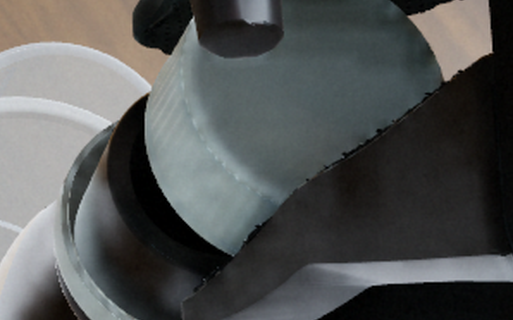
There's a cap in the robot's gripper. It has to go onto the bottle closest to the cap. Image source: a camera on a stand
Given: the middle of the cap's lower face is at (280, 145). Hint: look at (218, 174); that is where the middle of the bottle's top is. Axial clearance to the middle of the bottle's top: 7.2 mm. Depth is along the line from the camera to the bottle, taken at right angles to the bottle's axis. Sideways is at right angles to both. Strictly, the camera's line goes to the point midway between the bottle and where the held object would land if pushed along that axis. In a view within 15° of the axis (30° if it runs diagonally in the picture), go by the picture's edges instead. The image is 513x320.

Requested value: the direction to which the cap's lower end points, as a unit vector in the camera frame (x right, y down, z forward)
[-0.27, 0.43, 0.86]

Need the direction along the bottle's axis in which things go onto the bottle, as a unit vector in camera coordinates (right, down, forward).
[-0.22, 0.44, 0.87]

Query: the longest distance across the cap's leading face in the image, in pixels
282 px

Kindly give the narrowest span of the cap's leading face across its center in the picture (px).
238 px

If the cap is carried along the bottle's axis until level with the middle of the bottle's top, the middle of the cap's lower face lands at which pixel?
(264, 175)

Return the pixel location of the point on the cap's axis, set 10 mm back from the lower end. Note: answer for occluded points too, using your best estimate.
(306, 102)

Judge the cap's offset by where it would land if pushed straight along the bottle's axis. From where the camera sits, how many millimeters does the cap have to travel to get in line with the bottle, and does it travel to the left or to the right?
4.6 mm, to the left

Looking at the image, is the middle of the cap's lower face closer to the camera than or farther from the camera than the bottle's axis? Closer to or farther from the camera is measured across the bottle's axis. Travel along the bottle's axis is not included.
Farther

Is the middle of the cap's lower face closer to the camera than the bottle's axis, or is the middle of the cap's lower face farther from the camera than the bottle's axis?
Farther

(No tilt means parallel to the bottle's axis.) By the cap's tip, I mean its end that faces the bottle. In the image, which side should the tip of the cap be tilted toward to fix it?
Right

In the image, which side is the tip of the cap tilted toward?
Left
